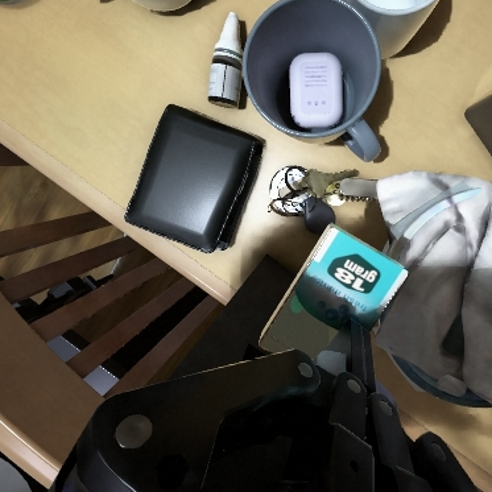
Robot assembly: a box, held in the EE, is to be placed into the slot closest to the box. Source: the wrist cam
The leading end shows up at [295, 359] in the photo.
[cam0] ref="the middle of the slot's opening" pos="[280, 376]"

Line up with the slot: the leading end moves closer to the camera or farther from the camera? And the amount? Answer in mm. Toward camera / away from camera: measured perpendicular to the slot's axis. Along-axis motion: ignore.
3 mm closer

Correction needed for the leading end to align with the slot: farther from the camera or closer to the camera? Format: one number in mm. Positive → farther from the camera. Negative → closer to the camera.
-3

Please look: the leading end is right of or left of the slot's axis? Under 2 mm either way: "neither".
neither

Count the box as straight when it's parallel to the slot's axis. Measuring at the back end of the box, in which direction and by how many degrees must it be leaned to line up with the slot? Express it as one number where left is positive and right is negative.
-7°

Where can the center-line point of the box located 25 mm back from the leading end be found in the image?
[320, 318]

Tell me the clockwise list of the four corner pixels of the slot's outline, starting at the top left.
[248, 342], [316, 391], [315, 413], [241, 359]

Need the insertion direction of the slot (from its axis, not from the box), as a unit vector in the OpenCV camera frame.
[-0.61, 0.78, 0.11]

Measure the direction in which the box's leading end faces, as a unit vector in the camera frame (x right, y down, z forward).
[-0.51, 0.85, 0.10]

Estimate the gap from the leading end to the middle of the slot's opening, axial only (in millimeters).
10

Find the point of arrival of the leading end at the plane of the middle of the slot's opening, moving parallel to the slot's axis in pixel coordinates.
[283, 374]
